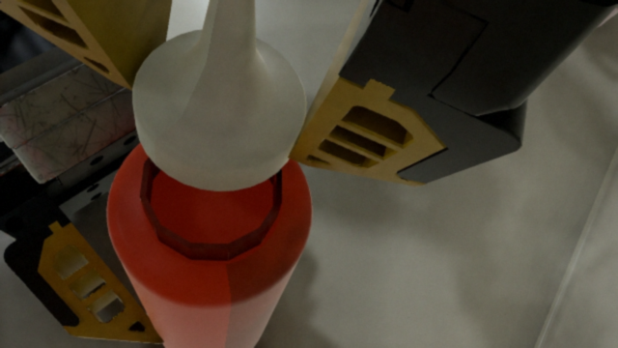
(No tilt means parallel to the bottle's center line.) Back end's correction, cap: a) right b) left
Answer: b
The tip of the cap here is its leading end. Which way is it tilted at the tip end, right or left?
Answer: left
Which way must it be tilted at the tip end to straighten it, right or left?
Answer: right
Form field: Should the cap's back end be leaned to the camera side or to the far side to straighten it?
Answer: The back end should be leaned 2° to the camera side.
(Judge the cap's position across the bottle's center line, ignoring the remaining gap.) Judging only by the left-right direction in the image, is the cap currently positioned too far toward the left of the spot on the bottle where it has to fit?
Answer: No
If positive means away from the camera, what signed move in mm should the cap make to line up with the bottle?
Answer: -15.8 mm
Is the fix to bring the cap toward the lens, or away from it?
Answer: Toward the lens, 15.8 mm.
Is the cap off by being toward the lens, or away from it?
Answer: Away from the lens, 15.8 mm.
